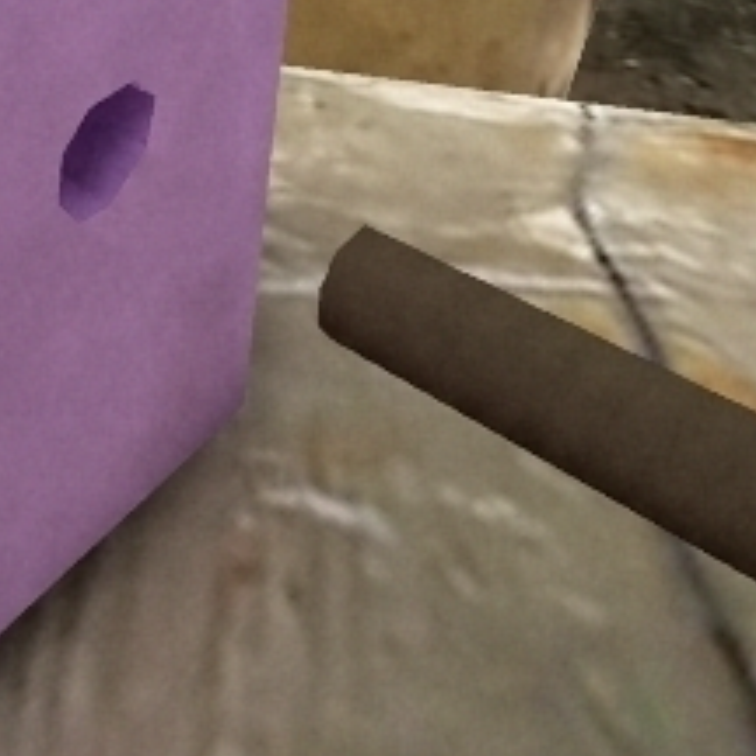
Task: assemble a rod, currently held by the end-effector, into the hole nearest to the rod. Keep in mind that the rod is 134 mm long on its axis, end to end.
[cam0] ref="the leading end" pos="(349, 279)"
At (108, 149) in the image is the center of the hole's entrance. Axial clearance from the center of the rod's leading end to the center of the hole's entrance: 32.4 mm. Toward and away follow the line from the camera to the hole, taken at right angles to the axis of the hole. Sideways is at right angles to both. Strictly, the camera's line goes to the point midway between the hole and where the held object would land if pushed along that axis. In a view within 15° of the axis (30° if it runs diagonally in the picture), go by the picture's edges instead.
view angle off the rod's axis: 65°
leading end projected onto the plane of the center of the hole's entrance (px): (110, 147)

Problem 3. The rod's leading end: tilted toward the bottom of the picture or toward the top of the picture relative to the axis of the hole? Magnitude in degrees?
down, 1°

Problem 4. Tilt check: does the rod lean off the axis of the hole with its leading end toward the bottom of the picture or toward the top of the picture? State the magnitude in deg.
down, 1°
